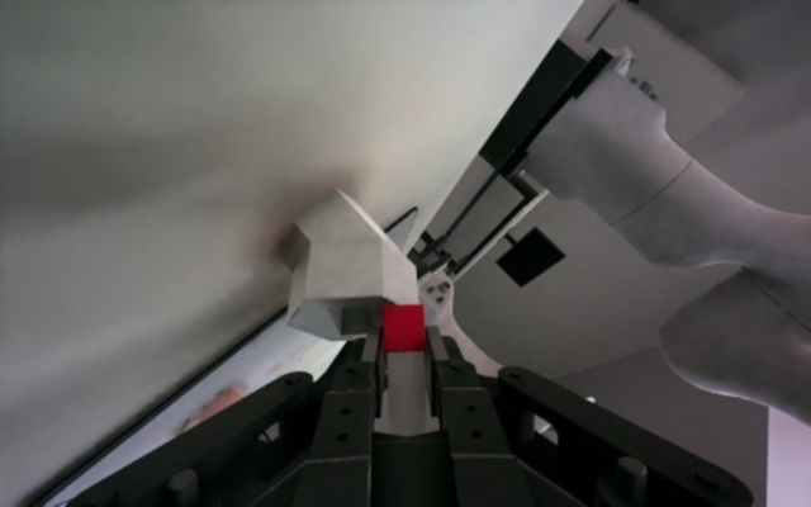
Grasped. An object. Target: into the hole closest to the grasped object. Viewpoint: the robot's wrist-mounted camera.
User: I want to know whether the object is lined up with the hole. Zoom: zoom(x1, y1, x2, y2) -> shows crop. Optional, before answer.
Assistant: zoom(280, 260, 510, 490)
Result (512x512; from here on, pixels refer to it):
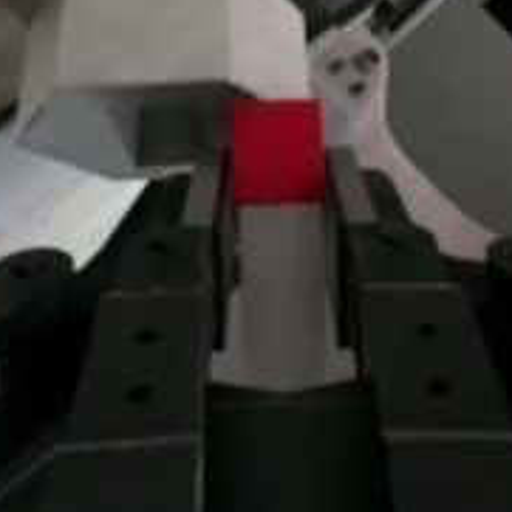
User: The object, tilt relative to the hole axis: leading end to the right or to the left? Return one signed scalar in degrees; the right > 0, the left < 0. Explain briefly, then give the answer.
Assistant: Leading end at [273, 132]
30 mm back along its center line: [279, 275]
If it were straight, that would be at [281, 275]
The difference has a component of 2.3 px to the left
At about 5.04 px/mm, that's 2.3 / 5.04 = 0.5 mm
Its back end leans asin(0.5 / 30) = 1° that way, so its leading end points to the right
Answer: 1
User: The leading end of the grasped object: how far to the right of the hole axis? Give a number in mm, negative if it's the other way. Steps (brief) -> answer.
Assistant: Leading end at [273, 132], hole at [163, 138]
Gap along the axis ≈ 1.4 mm
Pushed straight in, it lands at [272, 126]
Its miss has a component of 109.2 px to the right
Scale that way ≈ 4.53 px/mm
Offset = 109.2 / 4.53 = 24.1 mm
Answer: 24.1
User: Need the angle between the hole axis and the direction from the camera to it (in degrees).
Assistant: 69°
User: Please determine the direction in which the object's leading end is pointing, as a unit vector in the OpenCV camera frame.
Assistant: [-0.04, -0.85, 0.53]
